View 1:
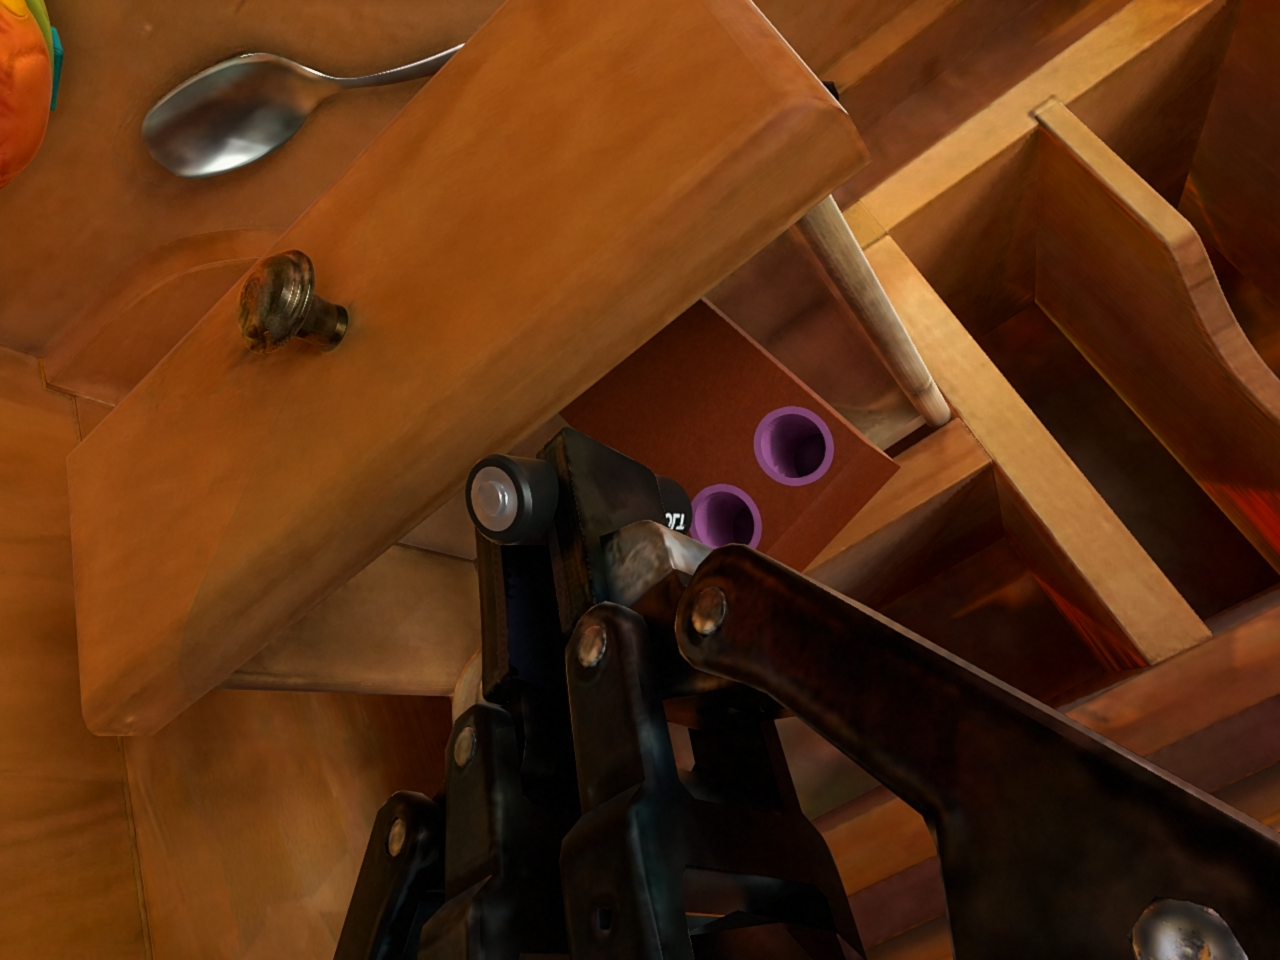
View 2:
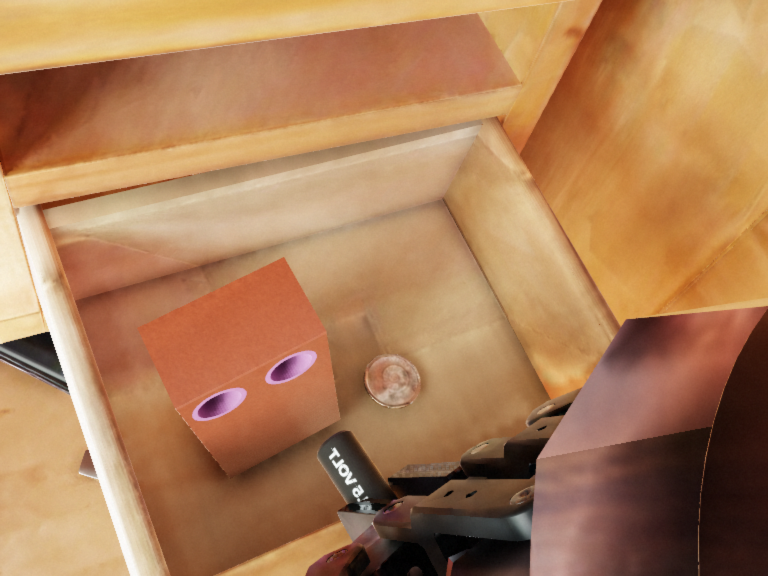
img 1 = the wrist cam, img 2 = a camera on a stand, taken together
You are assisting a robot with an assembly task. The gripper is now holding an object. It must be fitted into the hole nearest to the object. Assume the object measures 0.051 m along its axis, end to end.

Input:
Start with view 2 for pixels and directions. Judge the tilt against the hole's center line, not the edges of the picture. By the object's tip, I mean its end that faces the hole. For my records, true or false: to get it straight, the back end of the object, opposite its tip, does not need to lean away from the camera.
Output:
False

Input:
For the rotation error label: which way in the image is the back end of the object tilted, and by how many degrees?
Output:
Right, 6°
